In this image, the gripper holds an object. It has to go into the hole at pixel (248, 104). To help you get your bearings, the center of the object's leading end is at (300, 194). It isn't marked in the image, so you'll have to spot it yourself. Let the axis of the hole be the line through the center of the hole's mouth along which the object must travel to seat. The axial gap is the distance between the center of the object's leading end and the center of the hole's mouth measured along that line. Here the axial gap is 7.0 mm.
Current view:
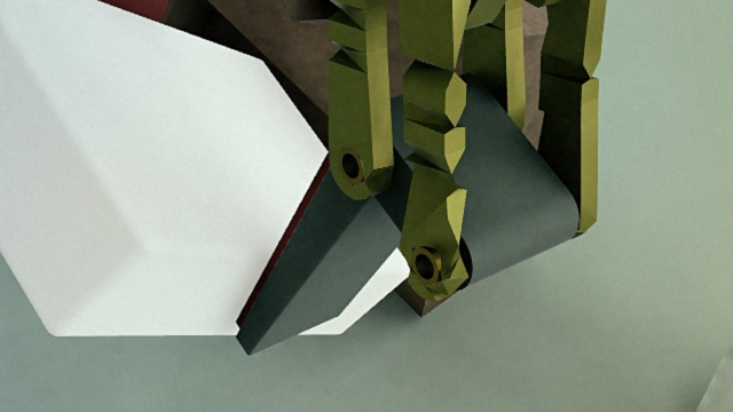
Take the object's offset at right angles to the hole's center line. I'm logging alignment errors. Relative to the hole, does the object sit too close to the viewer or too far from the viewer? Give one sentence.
It sits too close to the viewer.
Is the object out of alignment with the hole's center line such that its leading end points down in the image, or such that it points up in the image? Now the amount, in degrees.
12 deg down
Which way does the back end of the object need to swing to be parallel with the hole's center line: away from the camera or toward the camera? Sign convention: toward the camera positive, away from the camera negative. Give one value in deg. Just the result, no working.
-14
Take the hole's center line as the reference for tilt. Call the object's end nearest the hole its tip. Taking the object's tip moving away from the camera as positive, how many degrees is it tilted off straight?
14°
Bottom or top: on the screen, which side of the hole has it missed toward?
bottom
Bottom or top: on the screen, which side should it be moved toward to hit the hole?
top
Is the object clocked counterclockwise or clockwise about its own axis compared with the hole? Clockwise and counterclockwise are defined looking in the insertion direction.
clockwise
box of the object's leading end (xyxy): [193, 57, 416, 337]
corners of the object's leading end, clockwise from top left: (193, 123), (262, 57), (416, 271), (339, 337)
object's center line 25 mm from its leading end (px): (246, 183)
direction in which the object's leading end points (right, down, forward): [0.43, 0.08, 0.90]
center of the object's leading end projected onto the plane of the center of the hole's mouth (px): (318, 190)
